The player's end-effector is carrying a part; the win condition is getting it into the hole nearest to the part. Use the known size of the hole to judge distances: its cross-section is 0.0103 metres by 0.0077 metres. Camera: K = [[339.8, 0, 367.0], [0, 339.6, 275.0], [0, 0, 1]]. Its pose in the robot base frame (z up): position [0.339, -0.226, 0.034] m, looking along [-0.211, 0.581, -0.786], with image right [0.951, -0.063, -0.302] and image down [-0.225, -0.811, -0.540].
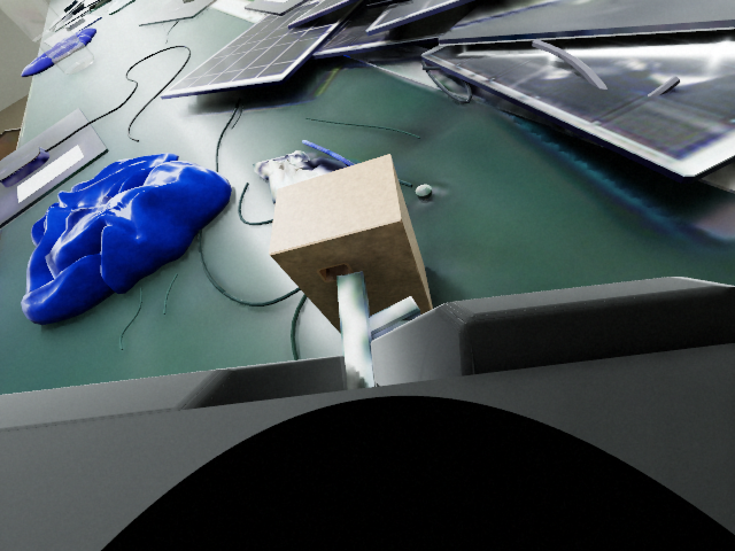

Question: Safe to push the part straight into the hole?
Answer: No. Roll the part 8° anticlockwise, as seen from its tail end. Move the part 5 mm to the left and 3 mm away from the viewer. Then guide it straight in.
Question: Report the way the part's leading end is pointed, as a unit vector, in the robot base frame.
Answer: [0.01, 1.00, 0.01]
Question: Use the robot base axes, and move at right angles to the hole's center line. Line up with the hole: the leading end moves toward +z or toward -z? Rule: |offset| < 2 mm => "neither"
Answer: neither
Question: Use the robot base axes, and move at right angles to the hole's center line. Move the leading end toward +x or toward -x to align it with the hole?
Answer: -x
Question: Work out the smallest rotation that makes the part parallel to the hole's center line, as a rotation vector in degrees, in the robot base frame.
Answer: [0, 0, 1]
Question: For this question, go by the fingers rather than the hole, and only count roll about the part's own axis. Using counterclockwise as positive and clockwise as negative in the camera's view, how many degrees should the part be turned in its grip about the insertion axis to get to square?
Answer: -7°
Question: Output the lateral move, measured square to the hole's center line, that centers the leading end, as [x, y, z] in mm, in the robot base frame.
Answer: [-6.1, 0.0, -0.9]
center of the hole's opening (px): (335, 273)
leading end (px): (351, 277)
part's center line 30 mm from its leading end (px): (354, 361)
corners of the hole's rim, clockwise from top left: (318, 270), (345, 263), (353, 275), (326, 281)
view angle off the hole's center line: 54°
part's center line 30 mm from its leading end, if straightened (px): (355, 360)
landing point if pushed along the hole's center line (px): (351, 267)
